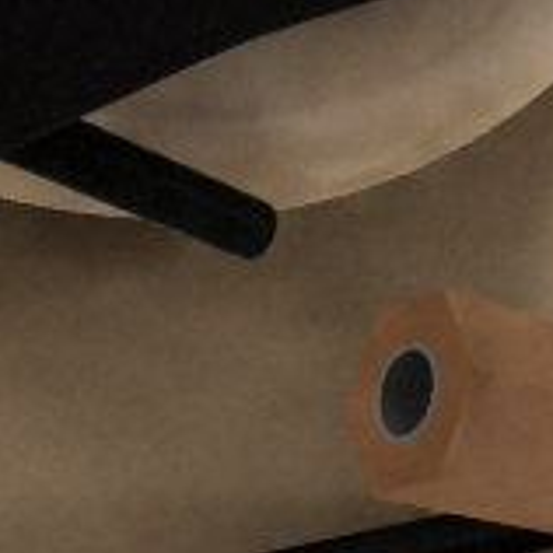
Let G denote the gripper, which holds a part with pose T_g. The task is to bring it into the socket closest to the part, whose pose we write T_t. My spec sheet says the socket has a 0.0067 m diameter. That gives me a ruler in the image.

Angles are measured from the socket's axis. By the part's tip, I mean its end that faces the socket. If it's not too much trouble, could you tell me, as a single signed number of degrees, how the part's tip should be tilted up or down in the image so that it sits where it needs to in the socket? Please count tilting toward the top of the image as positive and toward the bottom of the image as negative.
+6°
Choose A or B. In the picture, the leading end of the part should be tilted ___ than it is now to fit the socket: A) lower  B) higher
B
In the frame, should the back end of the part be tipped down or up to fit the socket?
down
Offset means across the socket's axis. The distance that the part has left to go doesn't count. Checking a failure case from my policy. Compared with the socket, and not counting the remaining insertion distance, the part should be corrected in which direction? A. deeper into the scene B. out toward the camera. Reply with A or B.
A
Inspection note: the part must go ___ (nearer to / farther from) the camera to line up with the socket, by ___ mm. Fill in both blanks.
Farther from, 1 mm
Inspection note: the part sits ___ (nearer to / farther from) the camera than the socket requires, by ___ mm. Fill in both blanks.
Nearer to, 1 mm
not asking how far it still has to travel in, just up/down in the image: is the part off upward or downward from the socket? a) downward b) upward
b
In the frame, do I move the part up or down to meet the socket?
down
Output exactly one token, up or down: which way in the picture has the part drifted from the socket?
up
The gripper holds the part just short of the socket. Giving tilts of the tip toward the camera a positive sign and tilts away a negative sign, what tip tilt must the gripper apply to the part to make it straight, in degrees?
-10°
